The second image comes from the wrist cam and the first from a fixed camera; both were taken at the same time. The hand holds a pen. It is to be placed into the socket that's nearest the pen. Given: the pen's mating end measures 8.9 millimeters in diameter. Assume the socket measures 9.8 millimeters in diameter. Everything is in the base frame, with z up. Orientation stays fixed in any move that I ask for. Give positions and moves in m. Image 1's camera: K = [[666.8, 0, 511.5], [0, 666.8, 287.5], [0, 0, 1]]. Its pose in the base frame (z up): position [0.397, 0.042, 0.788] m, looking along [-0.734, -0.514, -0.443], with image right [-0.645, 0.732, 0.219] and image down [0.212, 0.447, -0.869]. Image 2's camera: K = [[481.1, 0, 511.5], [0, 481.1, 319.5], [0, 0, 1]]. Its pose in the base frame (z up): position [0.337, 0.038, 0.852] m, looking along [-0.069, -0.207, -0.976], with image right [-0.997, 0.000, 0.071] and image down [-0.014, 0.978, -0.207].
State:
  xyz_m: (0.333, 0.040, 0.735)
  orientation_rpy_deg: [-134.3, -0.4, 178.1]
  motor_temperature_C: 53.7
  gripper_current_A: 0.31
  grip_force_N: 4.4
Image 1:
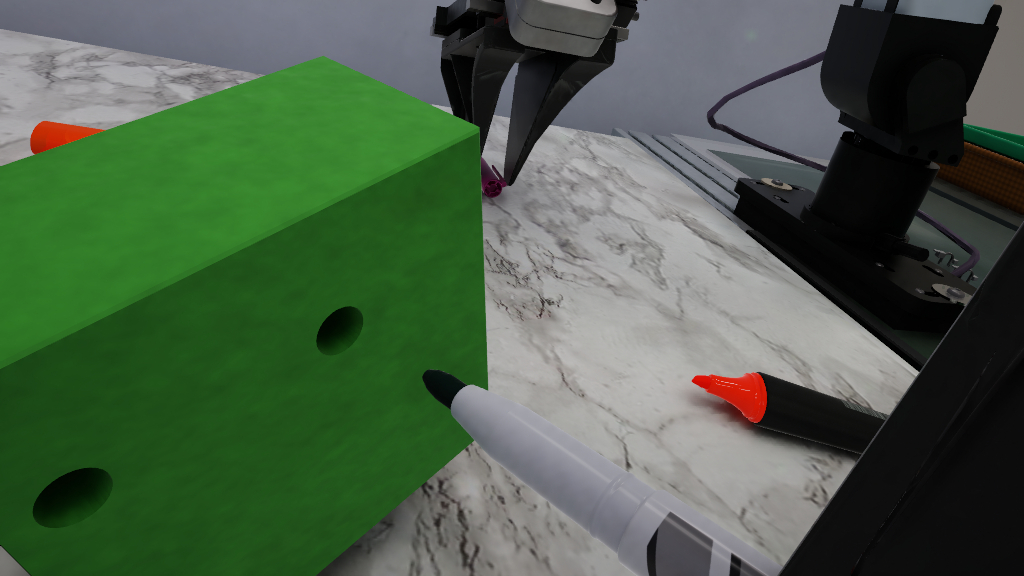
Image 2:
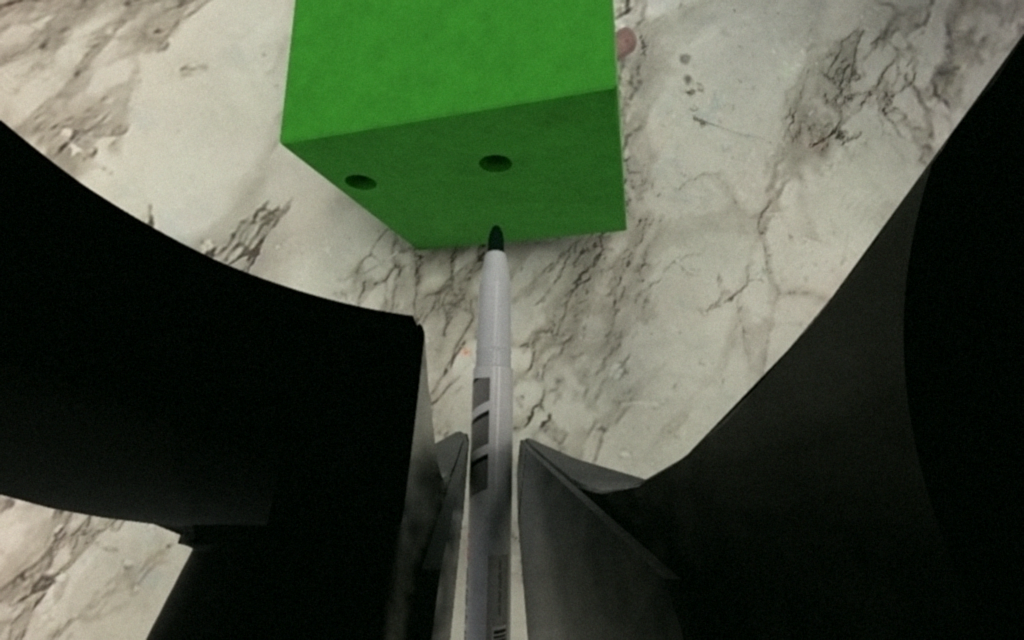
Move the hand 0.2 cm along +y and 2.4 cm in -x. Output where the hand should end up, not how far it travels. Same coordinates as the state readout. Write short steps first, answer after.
Now at (0.333, 0.040, 0.735)
Move by (-0.024, 0.002, 0.000)
x: 0.333 - 0.024 = 0.309
y: 0.040 + 0.002 = 0.042
z: 0.735 + 0.000 = 0.735
So: (0.309, 0.042, 0.735)

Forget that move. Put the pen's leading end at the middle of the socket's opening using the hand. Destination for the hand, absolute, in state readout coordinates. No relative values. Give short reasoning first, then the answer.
Now at (0.333, 0.040, 0.735)
Move by (0.000, -0.021, -0.004)
x: 0.333 + 0.000 = 0.333
y: 0.040 - 0.021 = 0.019
z: 0.735 - 0.004 = 0.731
So: (0.333, 0.019, 0.731)
